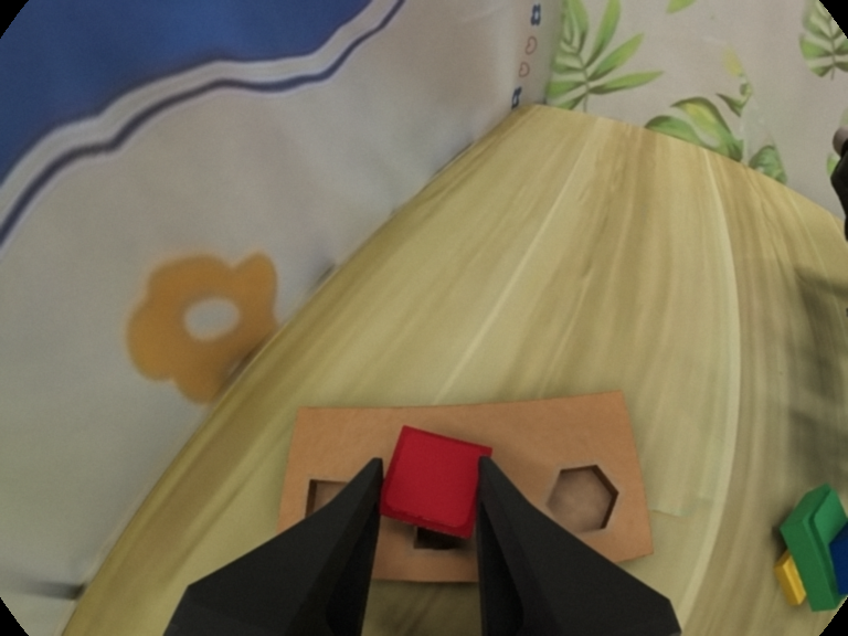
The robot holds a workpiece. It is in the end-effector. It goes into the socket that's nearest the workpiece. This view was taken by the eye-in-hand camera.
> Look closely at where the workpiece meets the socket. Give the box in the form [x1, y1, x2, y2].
[340, 420, 530, 610]
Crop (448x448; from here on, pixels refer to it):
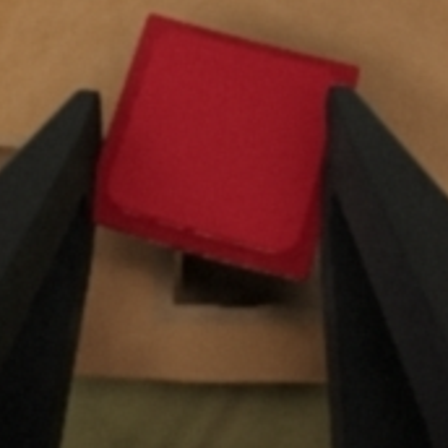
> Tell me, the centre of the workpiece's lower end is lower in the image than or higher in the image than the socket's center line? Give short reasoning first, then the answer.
Leading end at x=222, y=154, socket at x=270, y=214
Gap along the axis ≈ 26.1 mm
Pushed straight in, it lands at x=238, y=183
Its miss has a component of 32.1 px up in the image
Scale that way ≈ 5.39 px/mm
Offset = 32.1 / 5.39 = 6.0 mm
So: Higher
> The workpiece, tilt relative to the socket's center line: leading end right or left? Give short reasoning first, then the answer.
Leading end at x=222, y=154
10 mm back along its center line: x=224, y=143
If it were straight, that would be at x=214, y=139
The difference has a component of 9.5 px right
At about 7.29 px/mm, that's 9.5 / 7.29 = 1.3 mm
Its back end leans asin(1.3 / 10) = 7° that way, so its leading end points left
So: Left
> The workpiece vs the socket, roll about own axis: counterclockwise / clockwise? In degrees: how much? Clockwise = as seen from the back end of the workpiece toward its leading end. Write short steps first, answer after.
Across its leading end, its midline runs from x=120, y=124 to x=326, y=179
Matched to the socket, that would run from x=115, y=150 to x=329, y=153
So it's rolled about 15° clockwise
So: 15° clockwise
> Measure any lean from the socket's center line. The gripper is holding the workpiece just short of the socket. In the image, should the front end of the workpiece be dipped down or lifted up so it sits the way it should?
down
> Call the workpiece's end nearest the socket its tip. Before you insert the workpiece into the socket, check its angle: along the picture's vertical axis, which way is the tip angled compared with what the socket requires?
Up
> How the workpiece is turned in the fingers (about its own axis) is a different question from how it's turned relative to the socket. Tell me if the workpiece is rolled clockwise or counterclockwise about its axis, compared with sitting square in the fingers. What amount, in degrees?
13° clockwise
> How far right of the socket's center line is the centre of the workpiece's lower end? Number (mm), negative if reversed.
-5.6
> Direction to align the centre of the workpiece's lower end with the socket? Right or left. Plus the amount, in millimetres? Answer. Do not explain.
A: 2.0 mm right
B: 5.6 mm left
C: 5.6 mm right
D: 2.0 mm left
C
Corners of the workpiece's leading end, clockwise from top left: x=152, y=30, x=350, y=82, x=299, y=281, x=86, y=222
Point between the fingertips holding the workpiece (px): x=211, y=120
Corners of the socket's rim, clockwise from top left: x=179, y=127, x=362, y=121, x=369, y=301, x=172, y=305
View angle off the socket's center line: 8°
